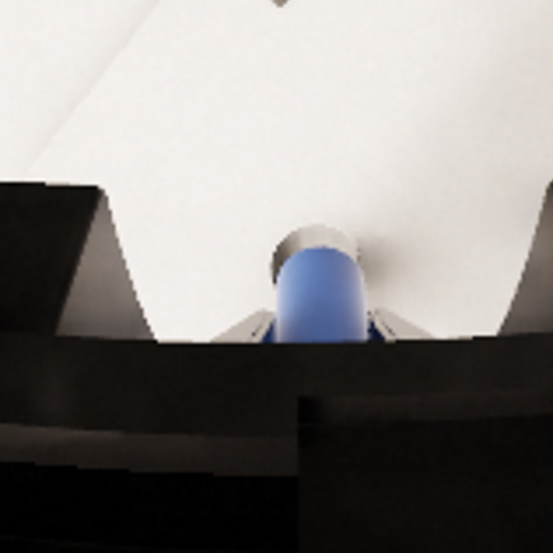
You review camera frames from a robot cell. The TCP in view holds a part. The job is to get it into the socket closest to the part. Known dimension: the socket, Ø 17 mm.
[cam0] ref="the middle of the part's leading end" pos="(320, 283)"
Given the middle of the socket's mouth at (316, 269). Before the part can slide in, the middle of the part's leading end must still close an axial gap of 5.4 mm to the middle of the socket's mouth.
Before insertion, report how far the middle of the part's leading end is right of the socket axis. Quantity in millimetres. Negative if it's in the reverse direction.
0.7
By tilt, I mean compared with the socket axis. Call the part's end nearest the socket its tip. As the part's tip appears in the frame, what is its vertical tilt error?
Tip tilted up
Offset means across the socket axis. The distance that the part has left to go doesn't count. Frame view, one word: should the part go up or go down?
up
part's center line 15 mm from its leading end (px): (321, 322)
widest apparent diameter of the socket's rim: 90 px
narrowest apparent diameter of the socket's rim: 86 px
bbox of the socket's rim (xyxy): [271, 225, 361, 311]
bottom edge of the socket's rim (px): (316, 312)
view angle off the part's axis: 27°
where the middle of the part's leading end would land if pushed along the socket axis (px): (319, 277)
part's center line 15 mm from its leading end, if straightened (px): (322, 301)
